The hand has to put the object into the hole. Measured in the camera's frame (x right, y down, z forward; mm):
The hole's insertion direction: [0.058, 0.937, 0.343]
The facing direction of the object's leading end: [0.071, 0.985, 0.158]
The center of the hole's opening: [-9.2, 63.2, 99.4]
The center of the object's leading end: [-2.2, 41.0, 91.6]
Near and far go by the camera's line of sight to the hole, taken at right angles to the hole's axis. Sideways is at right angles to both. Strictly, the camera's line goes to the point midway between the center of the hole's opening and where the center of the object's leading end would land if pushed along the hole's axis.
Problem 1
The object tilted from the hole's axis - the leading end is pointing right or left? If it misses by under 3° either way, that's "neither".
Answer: neither
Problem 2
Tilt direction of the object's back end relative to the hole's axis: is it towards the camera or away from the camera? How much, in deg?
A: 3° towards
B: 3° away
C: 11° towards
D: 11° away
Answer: D
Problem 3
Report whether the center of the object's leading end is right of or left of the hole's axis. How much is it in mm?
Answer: right, 8 mm
